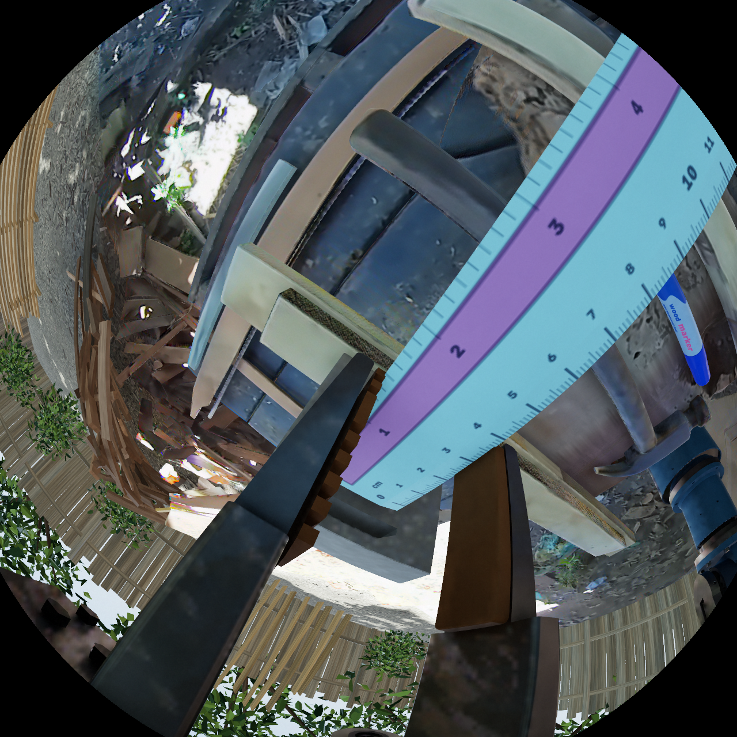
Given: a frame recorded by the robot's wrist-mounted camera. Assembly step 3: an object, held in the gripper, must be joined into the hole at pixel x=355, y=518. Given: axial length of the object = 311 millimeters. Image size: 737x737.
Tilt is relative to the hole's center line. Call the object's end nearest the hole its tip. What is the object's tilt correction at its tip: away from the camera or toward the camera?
The tip needs 4° toward the camera.

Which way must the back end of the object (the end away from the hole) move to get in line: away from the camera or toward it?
Away from the camera

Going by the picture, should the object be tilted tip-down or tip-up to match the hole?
tip-down

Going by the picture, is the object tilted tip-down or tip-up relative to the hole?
tip-up

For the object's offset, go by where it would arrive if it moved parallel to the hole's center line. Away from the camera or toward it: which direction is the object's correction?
Away from the camera.

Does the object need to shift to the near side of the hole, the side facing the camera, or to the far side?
far

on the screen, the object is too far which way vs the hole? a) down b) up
b
